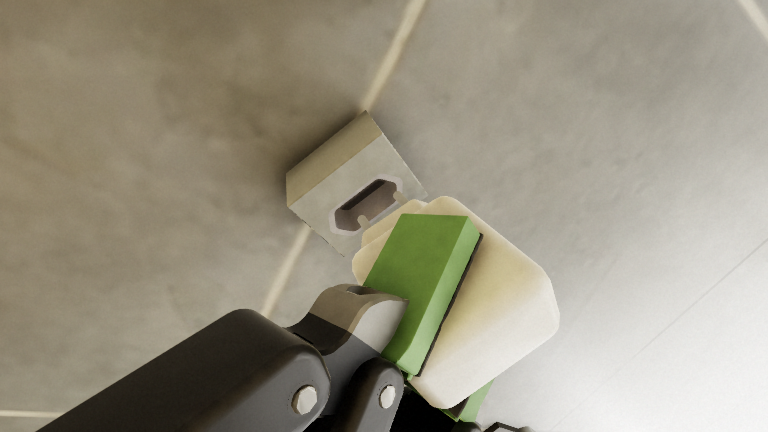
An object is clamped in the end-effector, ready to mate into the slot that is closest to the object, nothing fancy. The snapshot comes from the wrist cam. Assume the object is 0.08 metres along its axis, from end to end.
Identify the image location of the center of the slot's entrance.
[365, 206]

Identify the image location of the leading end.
[379, 206]

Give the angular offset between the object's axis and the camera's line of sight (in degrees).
33

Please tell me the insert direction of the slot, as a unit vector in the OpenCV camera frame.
[-0.24, -0.52, 0.82]

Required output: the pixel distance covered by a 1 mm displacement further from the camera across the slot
1.8

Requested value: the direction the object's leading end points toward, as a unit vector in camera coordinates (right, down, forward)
[-0.35, -0.45, 0.82]

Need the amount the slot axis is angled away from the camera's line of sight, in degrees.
33

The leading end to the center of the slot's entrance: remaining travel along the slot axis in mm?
10.6 mm

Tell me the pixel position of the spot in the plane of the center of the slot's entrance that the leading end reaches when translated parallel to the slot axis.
[374, 195]

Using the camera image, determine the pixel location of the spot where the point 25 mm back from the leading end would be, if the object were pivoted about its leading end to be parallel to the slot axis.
[395, 241]

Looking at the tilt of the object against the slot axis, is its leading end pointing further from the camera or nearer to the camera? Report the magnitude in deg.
1 degree further

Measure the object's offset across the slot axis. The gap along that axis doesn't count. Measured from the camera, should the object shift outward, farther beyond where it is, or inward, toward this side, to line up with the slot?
Outward

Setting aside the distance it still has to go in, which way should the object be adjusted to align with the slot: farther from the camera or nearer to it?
Farther

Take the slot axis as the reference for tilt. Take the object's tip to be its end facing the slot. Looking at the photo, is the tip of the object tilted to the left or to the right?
To the left.

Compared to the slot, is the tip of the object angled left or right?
Left.

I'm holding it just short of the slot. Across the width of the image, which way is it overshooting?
To the right.

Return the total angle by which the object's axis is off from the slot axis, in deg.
7
